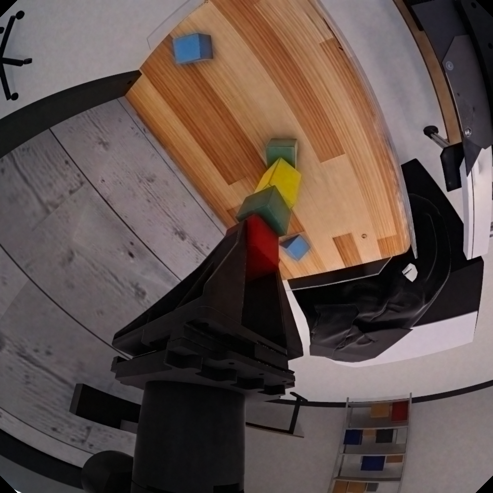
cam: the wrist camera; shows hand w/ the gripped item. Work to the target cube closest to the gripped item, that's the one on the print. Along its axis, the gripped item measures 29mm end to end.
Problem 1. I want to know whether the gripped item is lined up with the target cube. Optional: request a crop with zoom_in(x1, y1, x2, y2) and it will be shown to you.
zoom_in(200, 170, 320, 290)
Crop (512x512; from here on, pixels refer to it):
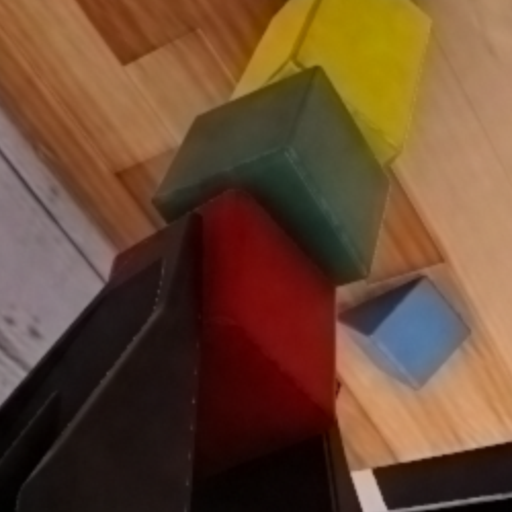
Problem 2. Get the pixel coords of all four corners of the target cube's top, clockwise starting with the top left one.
[145, 202], [288, 145], [373, 280], [234, 321]
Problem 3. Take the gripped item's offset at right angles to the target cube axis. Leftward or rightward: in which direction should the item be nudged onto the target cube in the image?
Rightward
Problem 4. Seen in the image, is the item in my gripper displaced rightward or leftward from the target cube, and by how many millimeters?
Leftward, 3 mm
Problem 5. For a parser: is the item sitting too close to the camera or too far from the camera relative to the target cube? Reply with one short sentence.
It is too far from the camera.
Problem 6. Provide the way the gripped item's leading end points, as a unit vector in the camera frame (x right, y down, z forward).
[0.10, -0.72, 0.69]
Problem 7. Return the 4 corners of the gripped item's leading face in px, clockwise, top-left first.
[106, 258], [239, 181], [343, 293], [212, 355]
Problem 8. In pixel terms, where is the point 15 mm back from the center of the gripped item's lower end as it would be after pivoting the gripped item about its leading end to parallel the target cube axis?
[200, 335]
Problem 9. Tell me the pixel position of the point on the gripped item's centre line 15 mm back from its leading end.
[217, 339]
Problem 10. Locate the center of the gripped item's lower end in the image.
[225, 275]
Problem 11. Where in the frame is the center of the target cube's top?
[259, 240]
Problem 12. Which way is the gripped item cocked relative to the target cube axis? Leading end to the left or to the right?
Left
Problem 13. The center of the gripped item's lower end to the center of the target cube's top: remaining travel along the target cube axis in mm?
5 mm
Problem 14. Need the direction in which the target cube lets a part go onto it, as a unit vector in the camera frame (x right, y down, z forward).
[0.28, -0.68, 0.68]
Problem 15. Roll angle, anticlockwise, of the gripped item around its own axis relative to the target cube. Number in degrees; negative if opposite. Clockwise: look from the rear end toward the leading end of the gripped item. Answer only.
5
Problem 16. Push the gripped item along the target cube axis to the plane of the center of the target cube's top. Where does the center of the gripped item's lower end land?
[232, 257]
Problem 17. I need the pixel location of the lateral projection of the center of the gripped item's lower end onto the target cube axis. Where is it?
[252, 258]
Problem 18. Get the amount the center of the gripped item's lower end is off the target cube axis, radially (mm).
7 mm
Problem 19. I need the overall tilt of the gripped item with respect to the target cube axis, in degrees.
10°
